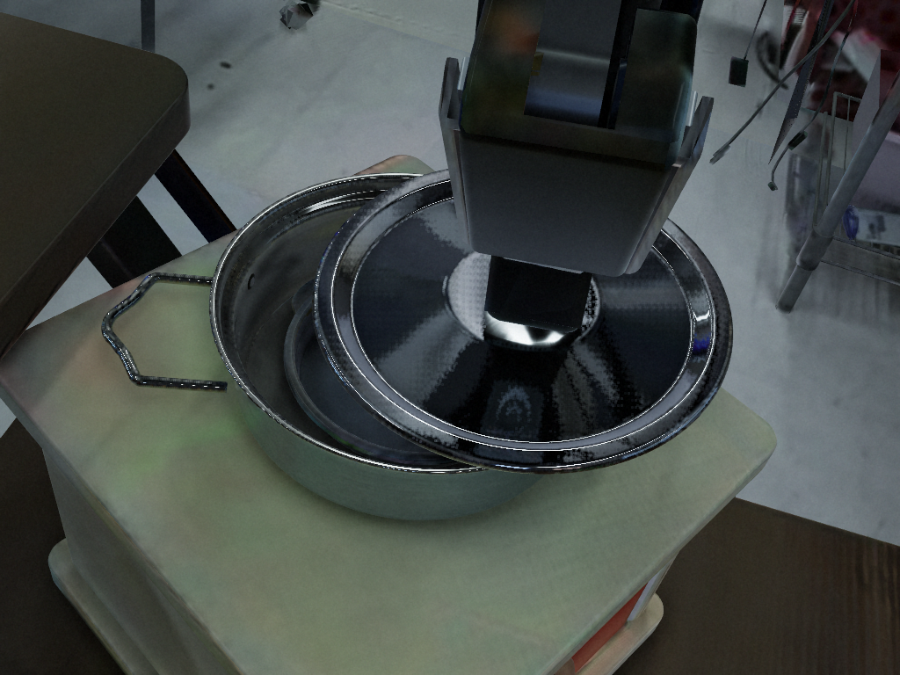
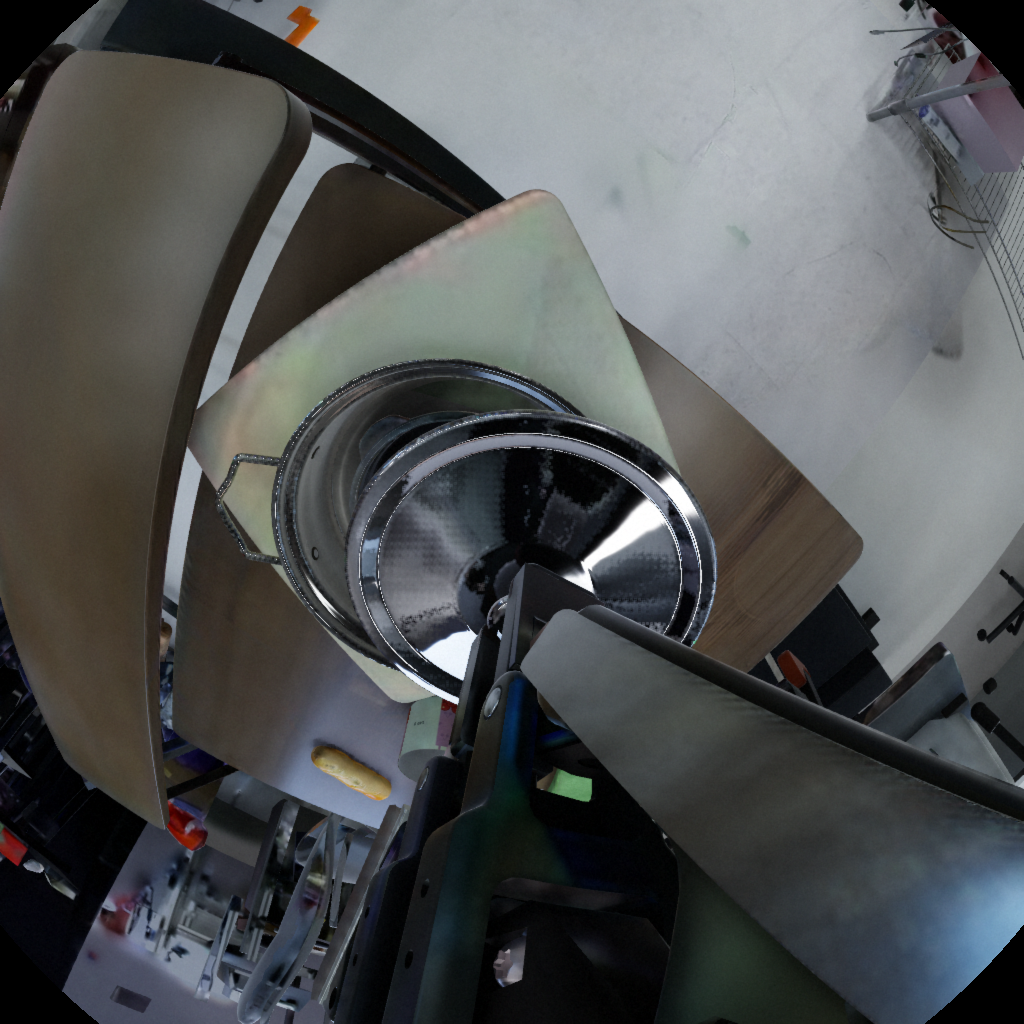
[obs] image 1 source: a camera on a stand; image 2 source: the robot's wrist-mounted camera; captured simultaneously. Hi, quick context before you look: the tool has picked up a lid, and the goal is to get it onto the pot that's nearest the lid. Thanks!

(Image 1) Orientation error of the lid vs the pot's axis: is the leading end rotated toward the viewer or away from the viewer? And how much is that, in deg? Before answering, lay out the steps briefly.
If it were straight, the lid would be seen about 47° from end-on
It's seen about 44° from end-on
Its rear end leans 47 - 44 = 3° toward the viewer, so its leading end points away from the viewer
=> 3° away

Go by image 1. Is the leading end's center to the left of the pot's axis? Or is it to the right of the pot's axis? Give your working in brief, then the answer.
Leading end at (521, 304), pot at (422, 301)
Gap along the axis ≈ 5.1 mm
Pushed straight on, it lands at (517, 319)
Its miss has a component of 97.0 px to the right
Scale that way ≈ 4.15 px/mm
Offset = 97.0 / 4.15 = 23.4 mm
=> Right

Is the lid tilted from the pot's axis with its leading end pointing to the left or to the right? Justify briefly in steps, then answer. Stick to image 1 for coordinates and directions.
Leading end at (521, 304)
10 mm back along its center line: (526, 274)
If it were straight, that would be at (530, 274)
The difference has a component of 3.3 px to the left
At about 4.35 px/mm, that's 3.3 / 4.35 = 0.8 mm
Its rear end leans asin(0.8 / 10) = 5° that way, so its leading end points to the right
=> Right

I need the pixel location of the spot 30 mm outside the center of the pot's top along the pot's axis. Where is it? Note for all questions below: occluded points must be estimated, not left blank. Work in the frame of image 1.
(438, 205)

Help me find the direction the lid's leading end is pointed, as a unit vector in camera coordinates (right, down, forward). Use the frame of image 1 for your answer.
[-0.06, 0.67, 0.74]

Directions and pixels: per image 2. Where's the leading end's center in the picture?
(527, 595)

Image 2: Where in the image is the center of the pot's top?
(445, 553)

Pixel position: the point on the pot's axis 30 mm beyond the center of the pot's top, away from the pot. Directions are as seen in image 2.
(427, 630)

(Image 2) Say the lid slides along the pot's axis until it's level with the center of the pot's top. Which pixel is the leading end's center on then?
(527, 584)
